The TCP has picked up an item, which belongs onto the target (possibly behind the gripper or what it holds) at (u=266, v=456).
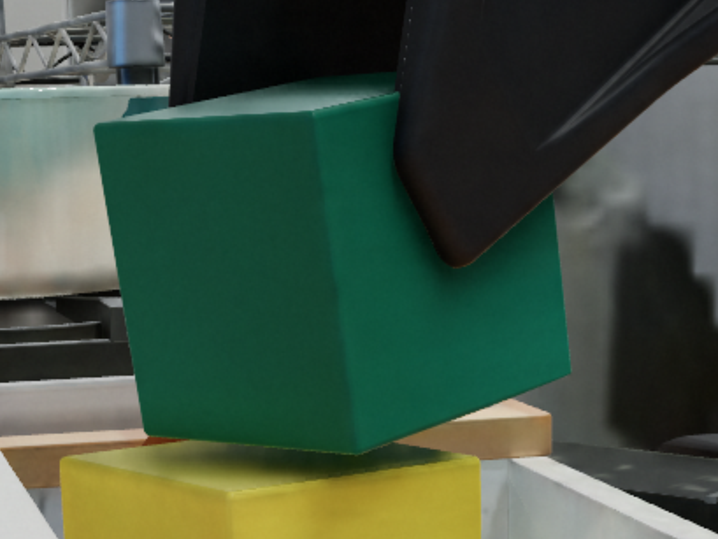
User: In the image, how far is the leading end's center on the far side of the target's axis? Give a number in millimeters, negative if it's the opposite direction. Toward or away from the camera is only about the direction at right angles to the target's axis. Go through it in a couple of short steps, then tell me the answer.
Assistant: Leading end at (358, 407), target at (266, 456)
Gap along the axis ≈ 3.9 mm
Pushed straight on, it lands at (359, 449)
Its miss has a component of 3.7 px away from the camera
Scale that way ≈ 1.6 px/mm
Offset = 3.7 / 1.6 = 2.3 mm
So: 2.3
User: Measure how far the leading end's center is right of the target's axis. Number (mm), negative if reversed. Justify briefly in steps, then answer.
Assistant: Leading end at (358, 407), target at (266, 456)
Gap along the axis ≈ 3.9 mm
Pushed straight on, it lands at (359, 449)
Its miss has a component of 92.9 px right
Scale that way ≈ 10.64 px/mm
Offset = 92.9 / 10.64 = 8.7 mm
So: 8.7
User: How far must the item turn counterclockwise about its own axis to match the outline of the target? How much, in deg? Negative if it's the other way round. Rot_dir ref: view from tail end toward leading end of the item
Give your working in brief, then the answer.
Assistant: Across its leading end, its midline runs from (244, 447) to (462, 372)
Matched to the target, that would run from (229, 445) to (477, 373)
So it's rolled about 9° counterclockwise
So: -9
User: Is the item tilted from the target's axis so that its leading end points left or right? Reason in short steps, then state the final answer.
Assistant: Leading end at (358, 407)
20 mm back along its center line: (328, 192)
If it were straight, that would be at (352, 189)
The difference has a component of 23.7 px left
At about 10.93 px/mm, that's 23.7 / 10.93 = 2.2 mm
Its tail end leans asin(2.2 / 20) = 6° that way, so its leading end points right
So: right
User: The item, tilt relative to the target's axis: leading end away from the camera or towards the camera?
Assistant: away
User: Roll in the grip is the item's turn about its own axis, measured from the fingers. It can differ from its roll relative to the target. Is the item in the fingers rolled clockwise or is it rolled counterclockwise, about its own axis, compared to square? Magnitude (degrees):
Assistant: counterclockwise, 3 degrees
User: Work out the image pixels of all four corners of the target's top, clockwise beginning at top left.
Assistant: (54, 456), (299, 424), (485, 455), (227, 493)
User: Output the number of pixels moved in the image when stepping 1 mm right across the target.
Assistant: 10.7
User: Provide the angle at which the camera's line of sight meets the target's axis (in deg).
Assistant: 81 degrees
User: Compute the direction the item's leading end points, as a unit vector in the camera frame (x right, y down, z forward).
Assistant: [0.13, 0.93, 0.34]
